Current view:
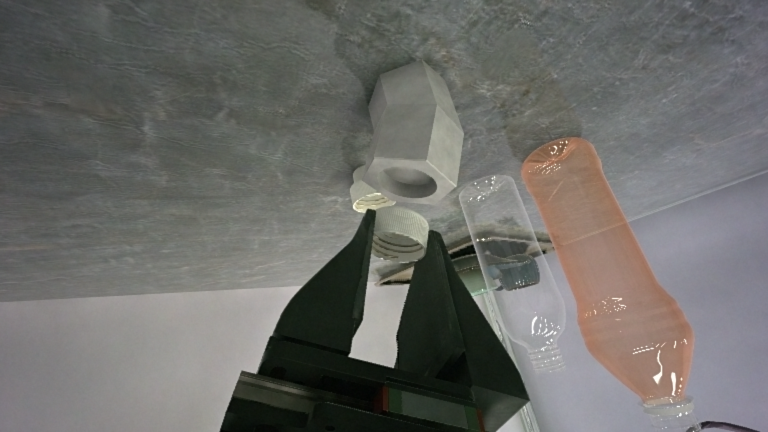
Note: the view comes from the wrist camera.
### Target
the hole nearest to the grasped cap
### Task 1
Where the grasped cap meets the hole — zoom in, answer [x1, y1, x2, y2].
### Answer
[370, 130, 490, 250]
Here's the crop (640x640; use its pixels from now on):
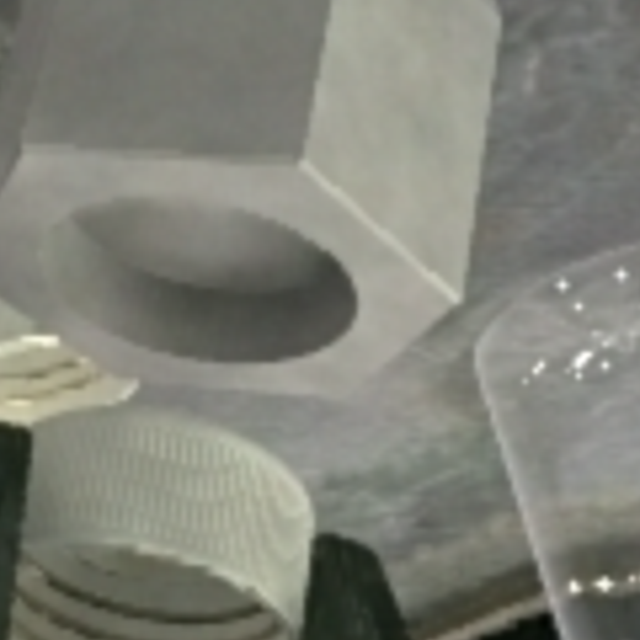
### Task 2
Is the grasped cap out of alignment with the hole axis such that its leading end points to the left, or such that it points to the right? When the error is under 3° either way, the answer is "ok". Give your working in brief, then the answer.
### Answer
Leading end at (152, 492)
10 mm back along its center line: (134, 588)
If it were straight, that would be at (131, 595)
The difference has a component of 1.8 px to the right
At about 11.42 px/mm, that's 1.8 / 11.42 = 0.2 mm
Its tail end leans asin(0.2 / 10) = 1° that way, so its leading end points to the left
Answer: ok
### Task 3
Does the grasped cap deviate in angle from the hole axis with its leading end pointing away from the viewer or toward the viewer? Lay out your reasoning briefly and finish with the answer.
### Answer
Leading end at (152, 492)
10 mm back along its center line: (134, 588)
If it were straight, that would be at (131, 595)
The difference has a component of 5.7 px toward the viewer
At about 3.8 px/mm, that's 5.7 / 3.8 = 1.5 mm
Its tail end leans asin(1.5 / 10) = 9° that way, so its leading end points away from the viewer
Answer: Away
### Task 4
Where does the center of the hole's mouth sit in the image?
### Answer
(197, 286)
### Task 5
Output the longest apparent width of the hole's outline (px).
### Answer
322
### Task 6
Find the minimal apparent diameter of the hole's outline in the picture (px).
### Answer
158
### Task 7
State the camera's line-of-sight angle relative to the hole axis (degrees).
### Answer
61
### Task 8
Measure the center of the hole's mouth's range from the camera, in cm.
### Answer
17.7 cm
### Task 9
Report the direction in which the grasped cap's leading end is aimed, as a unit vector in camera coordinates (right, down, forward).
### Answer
[0.18, -0.83, 0.53]
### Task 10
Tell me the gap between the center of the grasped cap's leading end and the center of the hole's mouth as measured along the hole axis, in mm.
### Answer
21.6
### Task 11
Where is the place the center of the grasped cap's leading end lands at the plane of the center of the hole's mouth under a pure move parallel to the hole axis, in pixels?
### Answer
(195, 286)
